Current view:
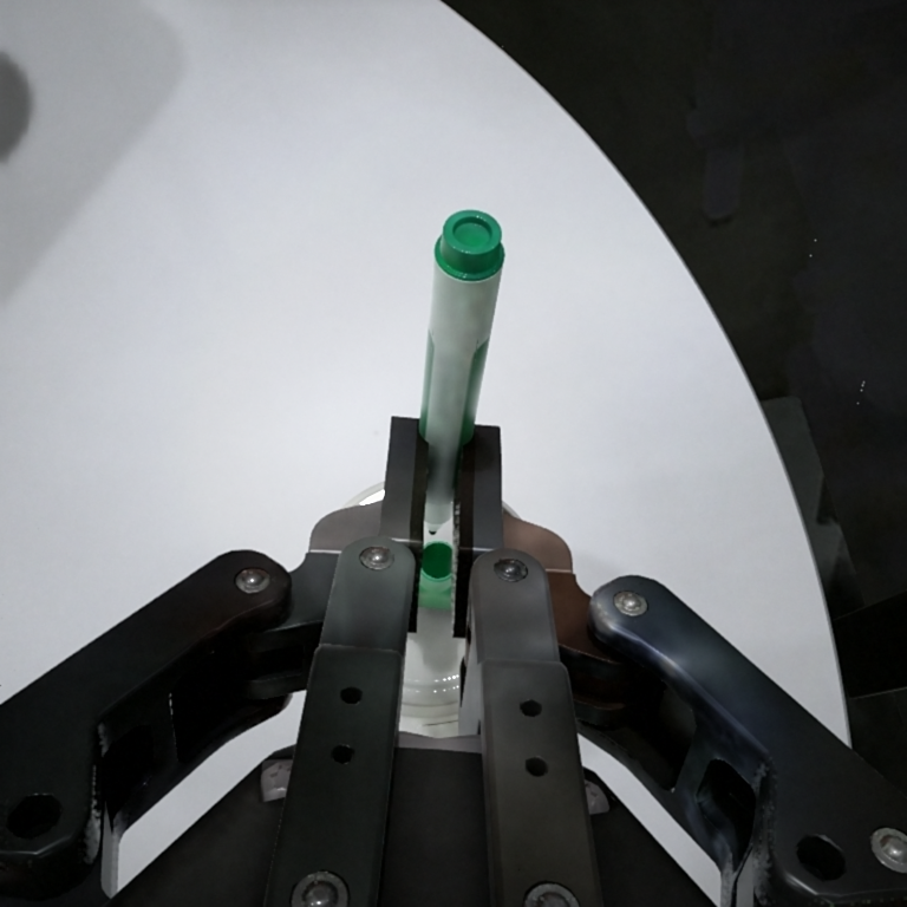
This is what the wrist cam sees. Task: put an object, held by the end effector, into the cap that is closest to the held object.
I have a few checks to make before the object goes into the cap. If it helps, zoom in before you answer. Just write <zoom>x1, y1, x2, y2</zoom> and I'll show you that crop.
<zoom>370, 460, 520, 610</zoom>
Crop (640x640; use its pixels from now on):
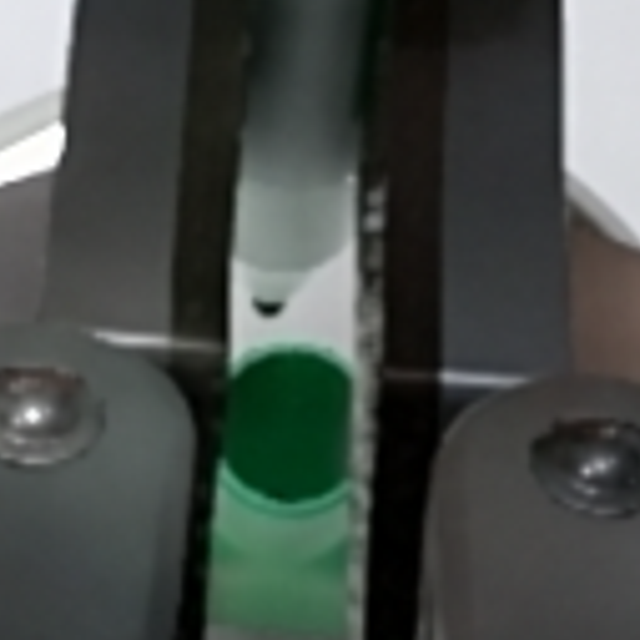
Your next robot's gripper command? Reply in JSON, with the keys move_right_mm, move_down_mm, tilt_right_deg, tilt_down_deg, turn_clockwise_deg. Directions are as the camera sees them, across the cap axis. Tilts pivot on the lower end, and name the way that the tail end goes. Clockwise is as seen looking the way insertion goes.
{"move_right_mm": 2.4, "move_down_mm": -0.1, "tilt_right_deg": -1, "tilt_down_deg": 12, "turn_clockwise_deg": 0}
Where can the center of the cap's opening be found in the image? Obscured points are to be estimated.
(291, 426)
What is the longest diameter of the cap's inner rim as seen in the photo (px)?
157 px
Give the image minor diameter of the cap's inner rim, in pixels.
153 px
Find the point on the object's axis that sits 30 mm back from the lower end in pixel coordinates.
(302, 46)
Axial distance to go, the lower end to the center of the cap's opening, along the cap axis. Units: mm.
Unclear when looking along the axis: about 18 to 44 mm. A side view would settle it.
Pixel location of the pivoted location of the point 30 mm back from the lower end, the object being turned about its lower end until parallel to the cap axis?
(286, 168)
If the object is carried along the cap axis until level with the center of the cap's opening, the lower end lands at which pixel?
(252, 426)
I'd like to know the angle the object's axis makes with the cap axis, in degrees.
12.1 degrees
